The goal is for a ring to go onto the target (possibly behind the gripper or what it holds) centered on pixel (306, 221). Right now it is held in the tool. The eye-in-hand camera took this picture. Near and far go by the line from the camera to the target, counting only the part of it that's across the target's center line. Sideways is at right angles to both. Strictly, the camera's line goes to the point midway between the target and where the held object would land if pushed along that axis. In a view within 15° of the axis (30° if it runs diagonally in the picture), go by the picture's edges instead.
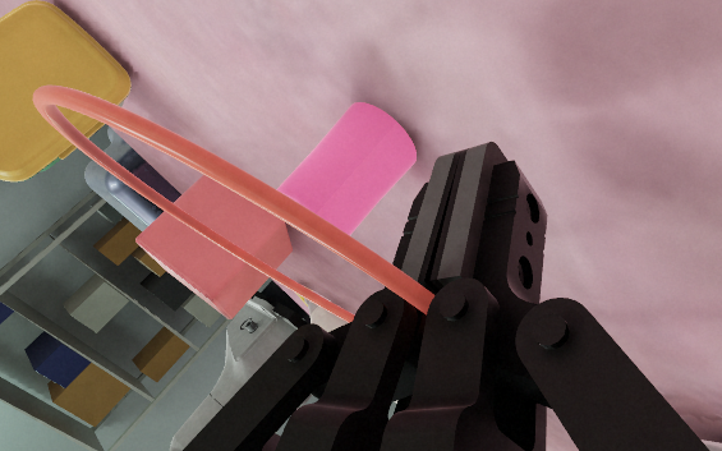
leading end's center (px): (291, 255)
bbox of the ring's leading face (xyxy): [44, 82, 517, 379]
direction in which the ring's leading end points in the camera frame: [0.48, -0.82, 0.32]
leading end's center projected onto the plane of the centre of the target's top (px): (323, 219)
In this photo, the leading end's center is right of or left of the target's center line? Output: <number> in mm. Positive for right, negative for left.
3.6
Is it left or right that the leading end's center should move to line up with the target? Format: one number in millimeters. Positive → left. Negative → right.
3.6
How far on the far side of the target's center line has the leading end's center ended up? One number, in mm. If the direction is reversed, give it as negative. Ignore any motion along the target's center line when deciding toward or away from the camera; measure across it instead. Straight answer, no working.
-14.9
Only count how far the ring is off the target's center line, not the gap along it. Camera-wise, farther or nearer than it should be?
Nearer
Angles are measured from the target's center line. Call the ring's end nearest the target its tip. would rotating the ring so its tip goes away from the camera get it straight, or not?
yes
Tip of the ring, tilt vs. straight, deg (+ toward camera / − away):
4°
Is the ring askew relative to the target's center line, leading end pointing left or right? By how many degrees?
left, 8°
